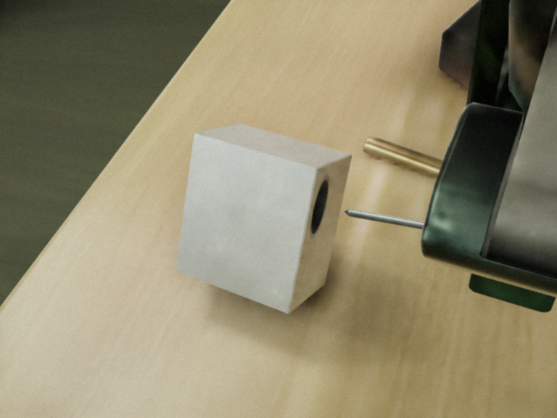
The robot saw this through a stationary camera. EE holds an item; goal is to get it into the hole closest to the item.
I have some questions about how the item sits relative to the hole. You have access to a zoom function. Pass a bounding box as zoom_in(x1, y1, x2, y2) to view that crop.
zoom_in(300, 120, 450, 270)
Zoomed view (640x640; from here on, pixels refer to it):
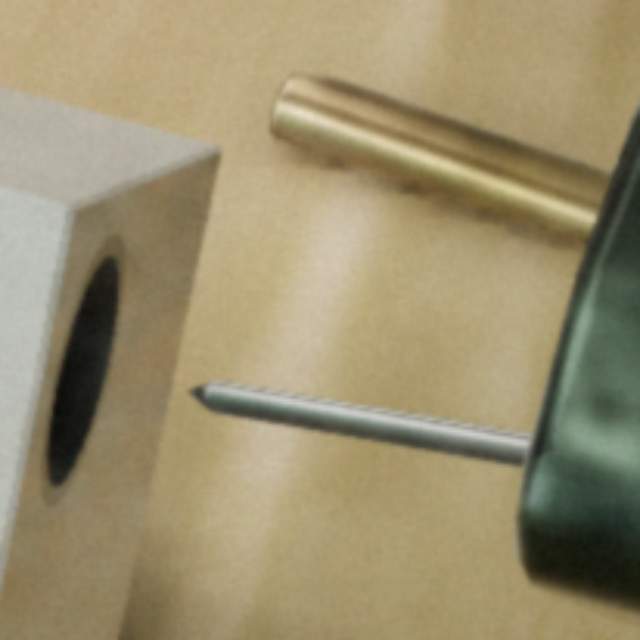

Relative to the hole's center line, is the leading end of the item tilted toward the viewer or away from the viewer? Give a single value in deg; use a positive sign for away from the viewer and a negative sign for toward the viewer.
8

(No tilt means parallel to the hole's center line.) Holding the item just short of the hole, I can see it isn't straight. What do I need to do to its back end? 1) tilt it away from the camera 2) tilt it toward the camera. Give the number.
1

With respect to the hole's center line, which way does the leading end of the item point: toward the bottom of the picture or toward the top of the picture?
down

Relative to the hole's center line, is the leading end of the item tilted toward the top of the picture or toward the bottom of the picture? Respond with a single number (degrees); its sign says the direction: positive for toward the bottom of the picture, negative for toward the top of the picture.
7

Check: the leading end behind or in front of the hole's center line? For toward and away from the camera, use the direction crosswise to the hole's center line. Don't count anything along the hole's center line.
in front

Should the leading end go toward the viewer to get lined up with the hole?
no

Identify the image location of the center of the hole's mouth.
(83, 372)

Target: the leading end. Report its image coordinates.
(186, 391)

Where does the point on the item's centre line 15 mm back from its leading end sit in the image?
(376, 424)

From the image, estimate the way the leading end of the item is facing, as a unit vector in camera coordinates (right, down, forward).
[-0.86, -0.16, 0.49]

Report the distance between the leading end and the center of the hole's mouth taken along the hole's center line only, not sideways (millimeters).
8.8

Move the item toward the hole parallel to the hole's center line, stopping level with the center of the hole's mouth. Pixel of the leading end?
(78, 358)

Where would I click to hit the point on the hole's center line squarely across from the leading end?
(190, 405)

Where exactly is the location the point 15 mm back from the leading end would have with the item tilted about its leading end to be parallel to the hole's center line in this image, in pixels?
(378, 450)
